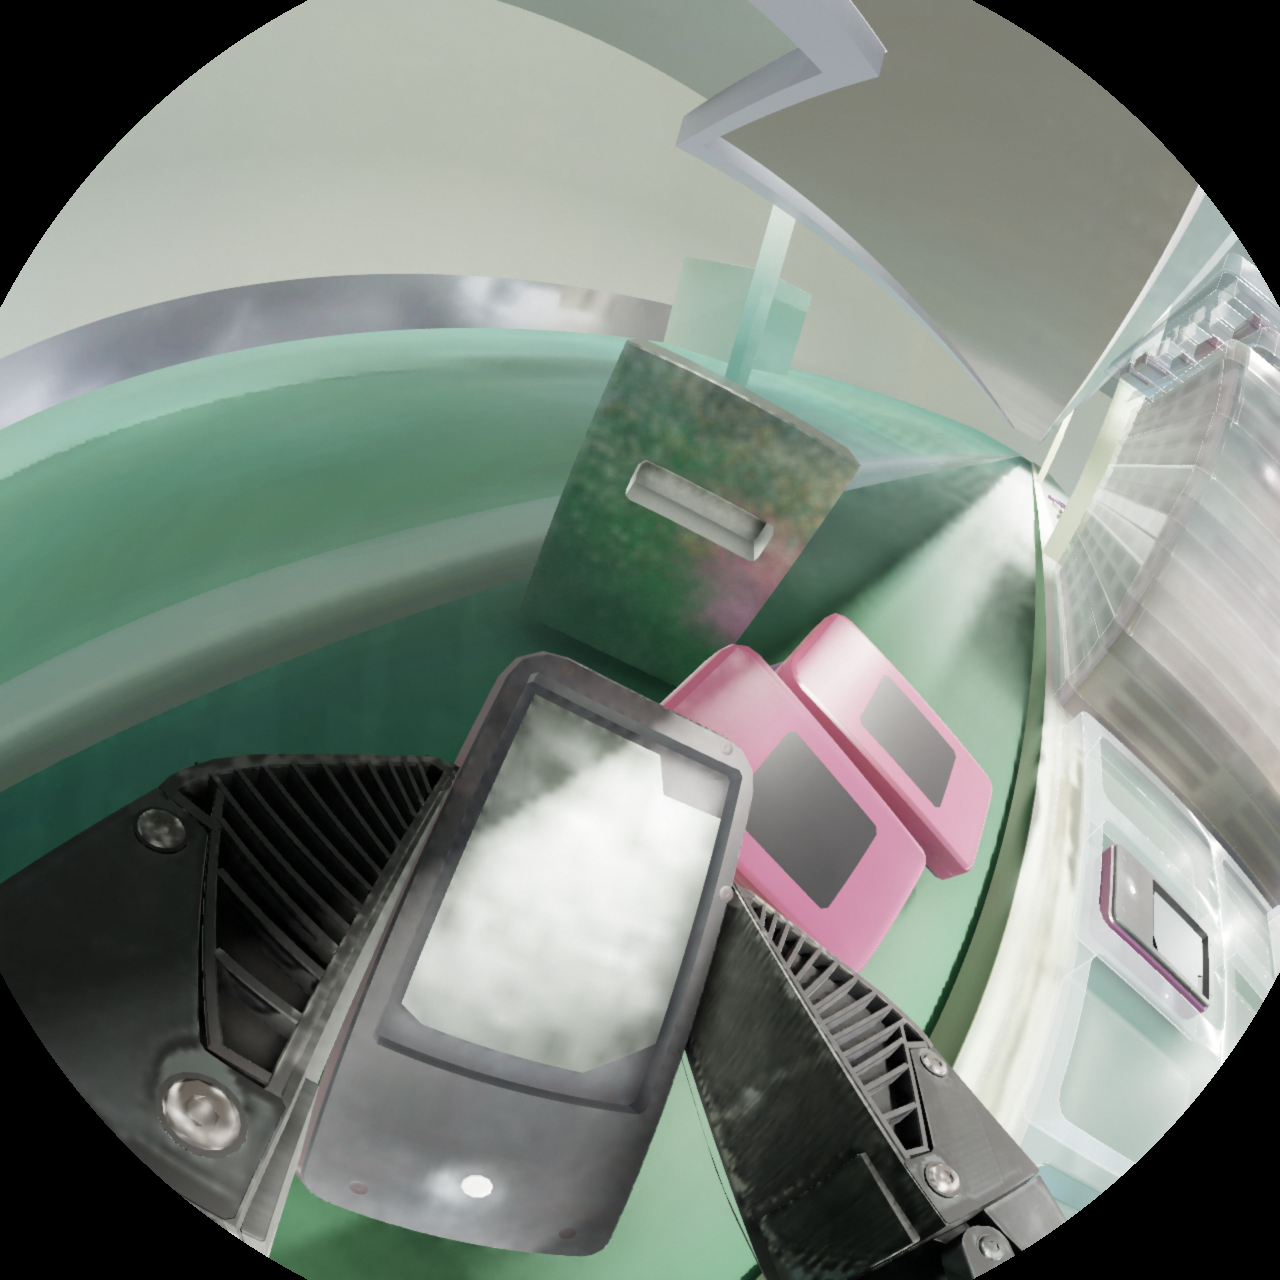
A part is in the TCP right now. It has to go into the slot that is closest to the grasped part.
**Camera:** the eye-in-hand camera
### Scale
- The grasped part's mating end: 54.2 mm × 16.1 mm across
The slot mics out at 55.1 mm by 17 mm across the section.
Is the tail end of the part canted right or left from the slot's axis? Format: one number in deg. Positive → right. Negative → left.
-3
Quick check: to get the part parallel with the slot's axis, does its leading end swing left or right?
left
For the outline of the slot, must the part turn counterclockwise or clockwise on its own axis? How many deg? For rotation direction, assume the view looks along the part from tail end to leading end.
5 degrees counterclockwise
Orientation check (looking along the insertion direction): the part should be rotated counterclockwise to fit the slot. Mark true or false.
True
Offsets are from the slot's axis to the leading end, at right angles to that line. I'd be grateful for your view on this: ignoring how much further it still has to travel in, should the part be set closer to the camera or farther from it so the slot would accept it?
closer
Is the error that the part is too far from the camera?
Yes
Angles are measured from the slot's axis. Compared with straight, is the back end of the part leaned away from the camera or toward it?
Away from the camera
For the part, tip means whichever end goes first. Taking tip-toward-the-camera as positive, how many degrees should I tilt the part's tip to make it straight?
-17 degrees
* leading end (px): [638, 707]
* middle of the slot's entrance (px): [700, 511]
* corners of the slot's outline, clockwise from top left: [641, 457], [777, 528], [754, 563], [622, 496]
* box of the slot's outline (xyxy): [622, 457, 777, 563]
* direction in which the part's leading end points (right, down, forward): [0.29, -0.77, 0.57]
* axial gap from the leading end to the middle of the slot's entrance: 99.2 mm
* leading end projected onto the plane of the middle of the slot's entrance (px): [691, 518]
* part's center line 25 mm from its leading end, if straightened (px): [608, 809]
